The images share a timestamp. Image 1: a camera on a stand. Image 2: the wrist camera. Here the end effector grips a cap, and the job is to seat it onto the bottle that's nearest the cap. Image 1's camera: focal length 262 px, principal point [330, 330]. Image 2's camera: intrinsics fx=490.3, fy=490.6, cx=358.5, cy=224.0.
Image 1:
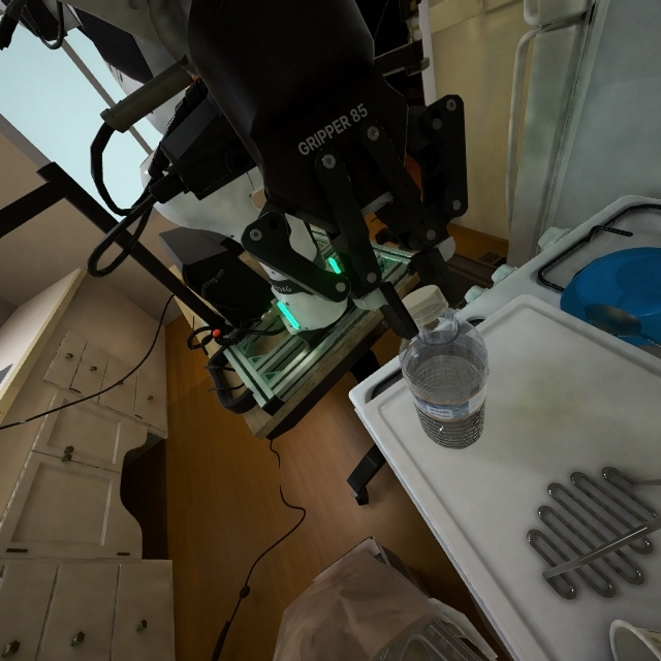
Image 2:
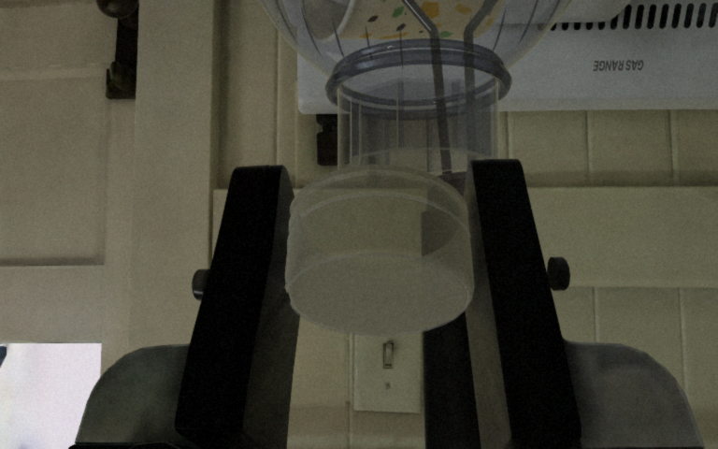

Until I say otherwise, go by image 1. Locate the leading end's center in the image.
[426, 314]
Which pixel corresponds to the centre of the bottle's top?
[435, 318]
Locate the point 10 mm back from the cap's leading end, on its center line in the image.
[418, 301]
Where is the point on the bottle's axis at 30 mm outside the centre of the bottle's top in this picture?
[430, 284]
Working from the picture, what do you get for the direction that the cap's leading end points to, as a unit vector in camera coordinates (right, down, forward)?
[0.55, 0.80, 0.25]
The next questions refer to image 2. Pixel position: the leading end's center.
[378, 223]
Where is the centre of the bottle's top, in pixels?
[417, 162]
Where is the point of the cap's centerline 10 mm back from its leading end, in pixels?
[377, 281]
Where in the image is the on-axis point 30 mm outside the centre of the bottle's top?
[418, 358]
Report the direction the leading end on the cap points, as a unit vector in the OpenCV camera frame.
[0.03, -0.82, 0.57]
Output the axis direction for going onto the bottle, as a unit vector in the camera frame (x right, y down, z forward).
[0.00, -1.00, 0.06]
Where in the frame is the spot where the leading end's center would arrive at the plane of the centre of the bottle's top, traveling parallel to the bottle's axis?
[378, 162]
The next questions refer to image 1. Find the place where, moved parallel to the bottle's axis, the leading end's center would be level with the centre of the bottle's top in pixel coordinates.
[428, 323]
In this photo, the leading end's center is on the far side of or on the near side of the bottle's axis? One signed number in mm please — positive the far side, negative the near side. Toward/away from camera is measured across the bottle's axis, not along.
-3.5
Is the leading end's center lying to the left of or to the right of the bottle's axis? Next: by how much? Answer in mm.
left, 4.9 mm
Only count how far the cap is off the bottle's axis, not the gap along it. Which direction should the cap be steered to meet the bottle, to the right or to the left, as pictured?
It should be steered to the right.
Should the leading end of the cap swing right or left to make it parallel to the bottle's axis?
left
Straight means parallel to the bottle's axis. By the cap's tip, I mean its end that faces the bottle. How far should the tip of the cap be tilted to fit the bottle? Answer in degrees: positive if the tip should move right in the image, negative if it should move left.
-17°
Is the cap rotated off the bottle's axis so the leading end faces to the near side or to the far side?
near side
